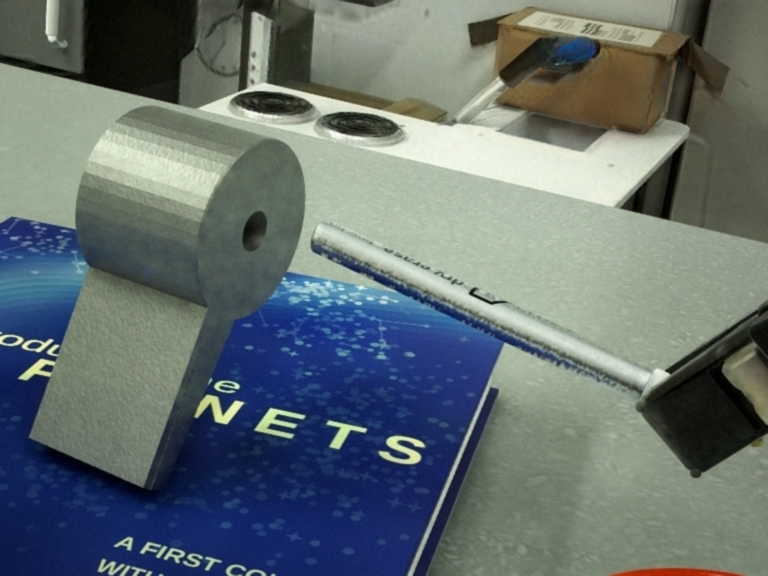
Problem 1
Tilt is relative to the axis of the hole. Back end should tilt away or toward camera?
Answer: toward
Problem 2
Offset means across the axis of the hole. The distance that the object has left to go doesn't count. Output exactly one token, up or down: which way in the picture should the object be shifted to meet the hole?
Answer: down
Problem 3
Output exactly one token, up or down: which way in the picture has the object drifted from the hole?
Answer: up
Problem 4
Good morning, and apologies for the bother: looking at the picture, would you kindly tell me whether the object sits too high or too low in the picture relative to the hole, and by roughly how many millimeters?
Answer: Too high, by 4.4 mm
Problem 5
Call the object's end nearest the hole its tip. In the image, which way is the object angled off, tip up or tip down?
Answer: Tip up
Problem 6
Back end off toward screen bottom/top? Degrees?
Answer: Toward screen bottom, 7°
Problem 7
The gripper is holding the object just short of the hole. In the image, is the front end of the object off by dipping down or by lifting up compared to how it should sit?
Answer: up
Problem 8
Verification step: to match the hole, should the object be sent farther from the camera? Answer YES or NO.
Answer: NO
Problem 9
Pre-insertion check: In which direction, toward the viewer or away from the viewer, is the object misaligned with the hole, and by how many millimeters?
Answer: Away from the viewer, 1.5 mm
